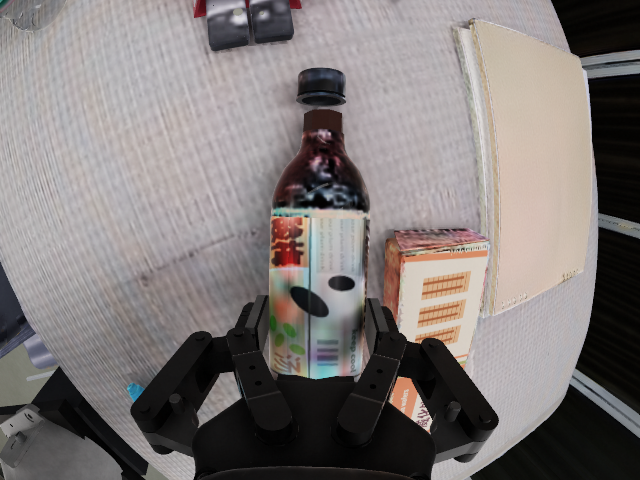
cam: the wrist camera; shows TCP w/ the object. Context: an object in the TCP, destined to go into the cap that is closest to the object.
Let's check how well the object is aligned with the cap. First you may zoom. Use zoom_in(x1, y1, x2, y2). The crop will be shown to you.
zoom_in(220, 40, 430, 250)
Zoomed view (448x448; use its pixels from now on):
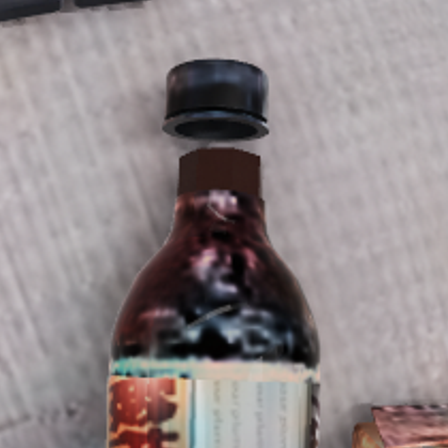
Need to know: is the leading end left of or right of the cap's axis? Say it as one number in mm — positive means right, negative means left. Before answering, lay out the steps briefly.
Leading end at (222,161), cap at (215,130)
Gap along the axis ≈ 8.8 mm
Pushed straight in, it lands at (223,133)
Its miss has a component of 7.3 px right
Scale that way ≈ 3.42 px/mm
Offset = 7.3 / 3.42 = 2.1 mm
So: 2.1
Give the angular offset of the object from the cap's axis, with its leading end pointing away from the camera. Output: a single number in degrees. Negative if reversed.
8
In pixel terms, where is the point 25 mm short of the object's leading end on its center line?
(219,242)
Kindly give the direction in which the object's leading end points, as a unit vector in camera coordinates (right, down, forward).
[0.03, -1.00, -0.09]
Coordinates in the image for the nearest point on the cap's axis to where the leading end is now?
(214,159)
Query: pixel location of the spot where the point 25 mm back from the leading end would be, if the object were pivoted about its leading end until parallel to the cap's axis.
(219,244)
